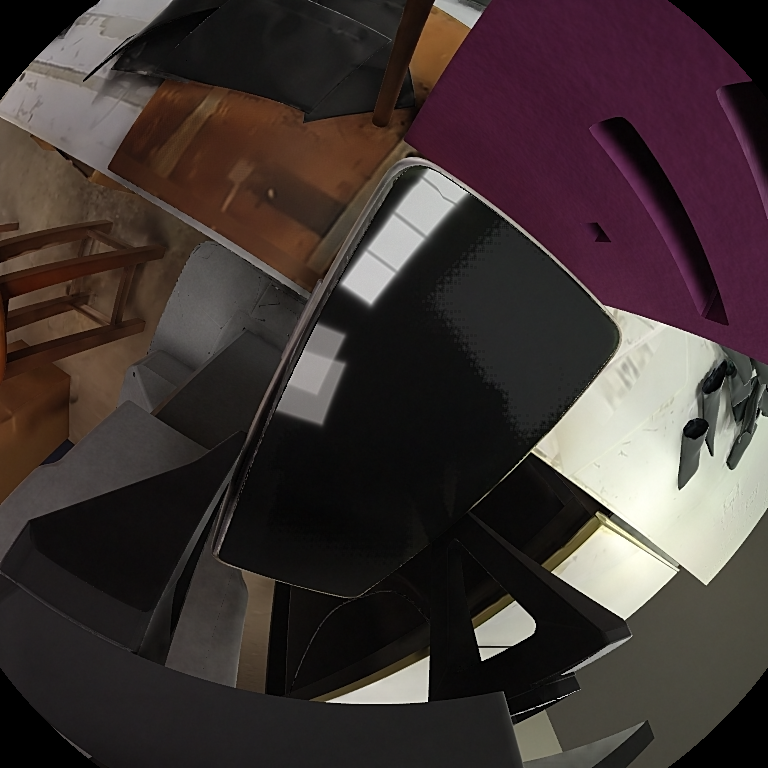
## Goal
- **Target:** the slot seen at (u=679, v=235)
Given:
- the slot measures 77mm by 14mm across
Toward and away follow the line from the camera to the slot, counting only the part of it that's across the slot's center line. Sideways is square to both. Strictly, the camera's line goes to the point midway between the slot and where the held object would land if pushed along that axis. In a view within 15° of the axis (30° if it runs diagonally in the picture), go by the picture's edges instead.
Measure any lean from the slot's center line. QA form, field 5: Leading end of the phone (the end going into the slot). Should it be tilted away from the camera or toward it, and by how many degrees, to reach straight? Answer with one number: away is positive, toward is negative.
12°

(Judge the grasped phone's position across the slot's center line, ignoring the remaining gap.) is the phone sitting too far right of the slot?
no
